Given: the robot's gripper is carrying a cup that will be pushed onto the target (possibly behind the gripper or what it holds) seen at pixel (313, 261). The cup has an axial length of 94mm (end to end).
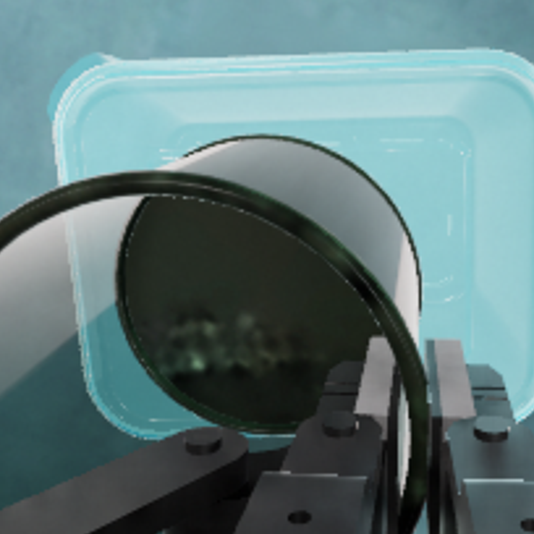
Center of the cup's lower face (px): [268, 287]
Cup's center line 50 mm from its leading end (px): [225, 349]
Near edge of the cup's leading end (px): [316, 142]
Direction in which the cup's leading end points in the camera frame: [0.06, -0.20, 0.98]
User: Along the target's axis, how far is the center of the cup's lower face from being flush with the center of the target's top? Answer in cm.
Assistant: Hard to tell at this size: about 0 to 2.3 cm. A closer look would help.
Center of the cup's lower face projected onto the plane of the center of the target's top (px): [273, 274]
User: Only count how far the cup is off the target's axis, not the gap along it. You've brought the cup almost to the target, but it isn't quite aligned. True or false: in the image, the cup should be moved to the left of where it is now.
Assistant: False
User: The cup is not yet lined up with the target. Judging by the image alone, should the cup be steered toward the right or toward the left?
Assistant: Toward the right
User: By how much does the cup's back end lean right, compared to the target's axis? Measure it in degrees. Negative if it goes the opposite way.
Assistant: -4
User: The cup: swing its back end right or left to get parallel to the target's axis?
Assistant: Right
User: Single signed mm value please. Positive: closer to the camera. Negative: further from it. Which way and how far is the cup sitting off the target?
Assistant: -8
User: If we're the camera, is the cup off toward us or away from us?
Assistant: away from us
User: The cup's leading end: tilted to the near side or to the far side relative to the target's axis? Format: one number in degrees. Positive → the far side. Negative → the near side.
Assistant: 1
